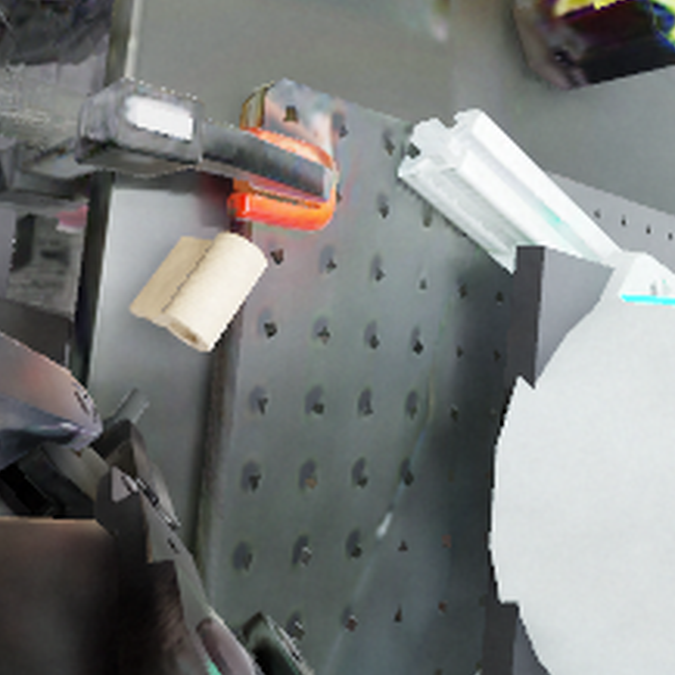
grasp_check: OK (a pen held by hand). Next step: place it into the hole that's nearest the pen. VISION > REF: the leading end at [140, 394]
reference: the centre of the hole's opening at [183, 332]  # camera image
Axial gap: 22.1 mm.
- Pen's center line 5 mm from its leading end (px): [130, 408]
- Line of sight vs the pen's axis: 73°
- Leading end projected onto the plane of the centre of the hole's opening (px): [184, 333]
